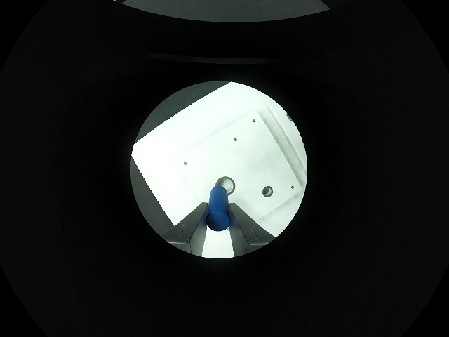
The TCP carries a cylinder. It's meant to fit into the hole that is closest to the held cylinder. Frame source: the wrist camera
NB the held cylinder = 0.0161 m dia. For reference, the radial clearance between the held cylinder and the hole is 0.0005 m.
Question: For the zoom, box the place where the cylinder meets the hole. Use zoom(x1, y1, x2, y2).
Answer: zoom(160, 160, 260, 260)
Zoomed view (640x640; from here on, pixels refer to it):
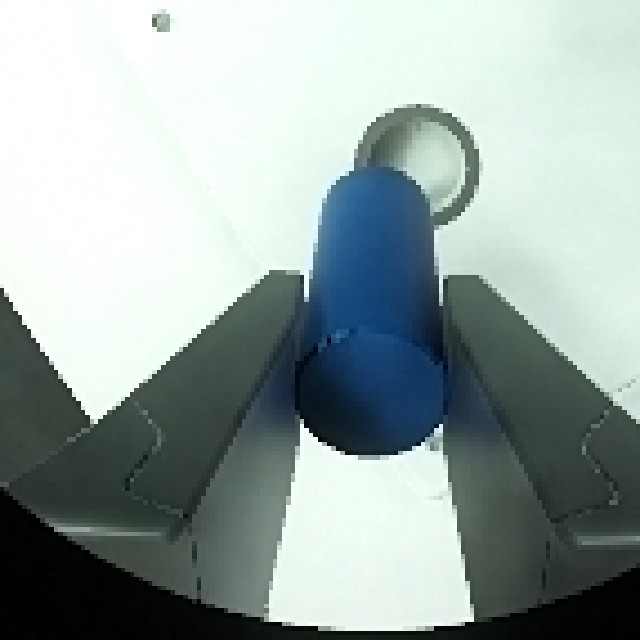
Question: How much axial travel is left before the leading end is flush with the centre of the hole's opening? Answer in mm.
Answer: Unclear from nearly end-on: roughly 23 to 43 mm. A side view would help.
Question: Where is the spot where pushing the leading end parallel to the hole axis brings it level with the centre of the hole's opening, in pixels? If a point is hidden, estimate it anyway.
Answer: (377, 182)
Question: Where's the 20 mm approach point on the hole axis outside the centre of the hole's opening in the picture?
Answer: (421, 187)
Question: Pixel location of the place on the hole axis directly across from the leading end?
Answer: (423, 201)
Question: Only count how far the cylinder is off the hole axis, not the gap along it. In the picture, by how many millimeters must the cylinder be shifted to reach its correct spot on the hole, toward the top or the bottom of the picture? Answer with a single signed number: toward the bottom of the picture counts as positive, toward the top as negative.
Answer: -2 mm
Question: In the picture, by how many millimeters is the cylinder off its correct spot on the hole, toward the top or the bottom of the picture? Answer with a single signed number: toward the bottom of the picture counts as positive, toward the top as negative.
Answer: +2 mm
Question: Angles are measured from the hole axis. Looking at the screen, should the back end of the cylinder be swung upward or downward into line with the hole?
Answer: upward
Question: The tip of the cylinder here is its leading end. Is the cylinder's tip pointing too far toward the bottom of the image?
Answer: No
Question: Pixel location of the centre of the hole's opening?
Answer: (417, 168)
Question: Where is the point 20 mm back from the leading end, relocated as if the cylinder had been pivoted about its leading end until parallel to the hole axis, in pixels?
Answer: (374, 247)
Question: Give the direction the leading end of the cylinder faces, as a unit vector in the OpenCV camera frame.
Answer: [-0.02, -0.23, 0.97]
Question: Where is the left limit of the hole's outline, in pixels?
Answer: (367, 168)
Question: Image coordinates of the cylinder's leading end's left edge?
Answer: (320, 217)
